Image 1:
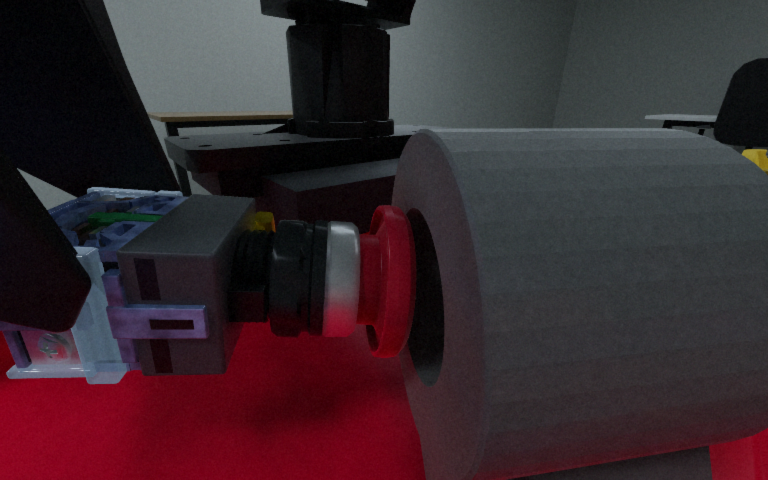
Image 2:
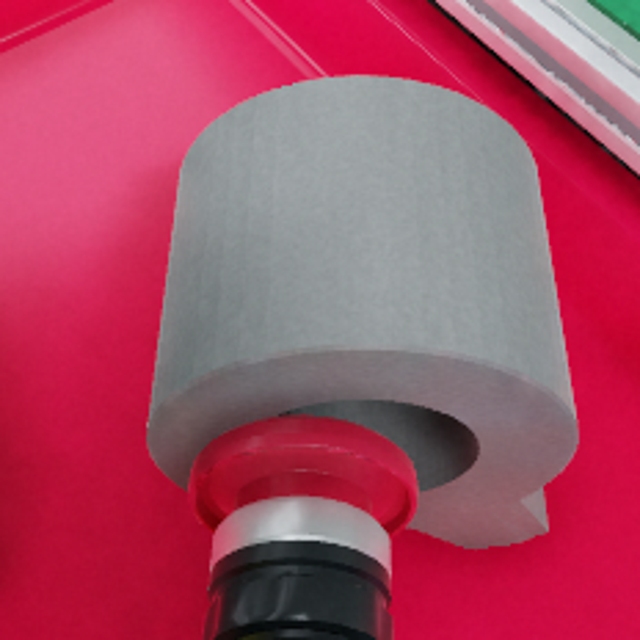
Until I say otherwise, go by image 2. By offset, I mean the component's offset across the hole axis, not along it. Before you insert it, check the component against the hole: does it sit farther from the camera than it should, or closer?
Farther

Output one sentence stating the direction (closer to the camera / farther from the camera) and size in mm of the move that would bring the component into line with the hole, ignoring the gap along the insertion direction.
Move it 2 mm closer to the camera.

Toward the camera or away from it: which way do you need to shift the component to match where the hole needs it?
Toward

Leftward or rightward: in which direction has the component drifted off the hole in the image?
Leftward

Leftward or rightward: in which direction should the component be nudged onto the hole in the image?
Rightward

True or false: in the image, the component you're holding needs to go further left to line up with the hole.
False

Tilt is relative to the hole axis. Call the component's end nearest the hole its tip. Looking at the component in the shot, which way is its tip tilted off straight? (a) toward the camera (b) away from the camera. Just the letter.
b

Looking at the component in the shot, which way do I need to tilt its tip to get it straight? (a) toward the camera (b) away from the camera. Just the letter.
a
